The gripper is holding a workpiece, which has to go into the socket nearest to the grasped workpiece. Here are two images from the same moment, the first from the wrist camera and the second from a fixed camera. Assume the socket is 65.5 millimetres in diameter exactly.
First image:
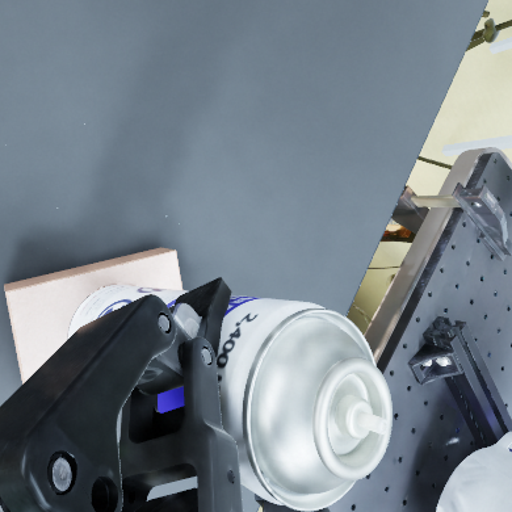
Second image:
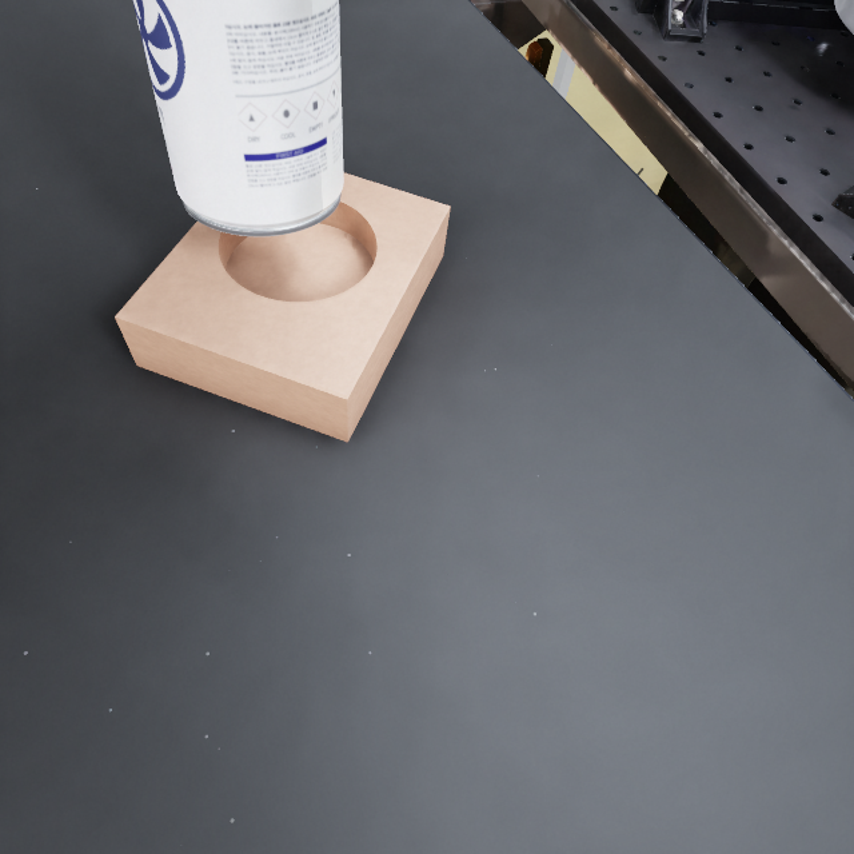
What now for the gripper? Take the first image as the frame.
Tilt the workpiece's tail end 7° left and 5° down in the image, pivoting on its leading end. Move the workpiece 10.8 mm right and 5.9 mm down in the image. Then push it straight in.
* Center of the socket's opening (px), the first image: [118, 330]
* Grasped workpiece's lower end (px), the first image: [113, 334]
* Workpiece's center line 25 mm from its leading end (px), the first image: [130, 339]
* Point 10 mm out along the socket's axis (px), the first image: [122, 334]
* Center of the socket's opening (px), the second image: [299, 243]
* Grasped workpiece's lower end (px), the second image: [263, 194]
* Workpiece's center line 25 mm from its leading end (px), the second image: [255, 127]
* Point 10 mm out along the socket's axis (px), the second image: [297, 225]
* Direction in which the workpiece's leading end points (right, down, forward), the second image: [-0.07, 0.66, 0.75]
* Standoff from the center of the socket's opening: 29.0 mm
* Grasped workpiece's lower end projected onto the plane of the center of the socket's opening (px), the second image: [271, 252]
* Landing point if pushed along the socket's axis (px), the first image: [102, 323]
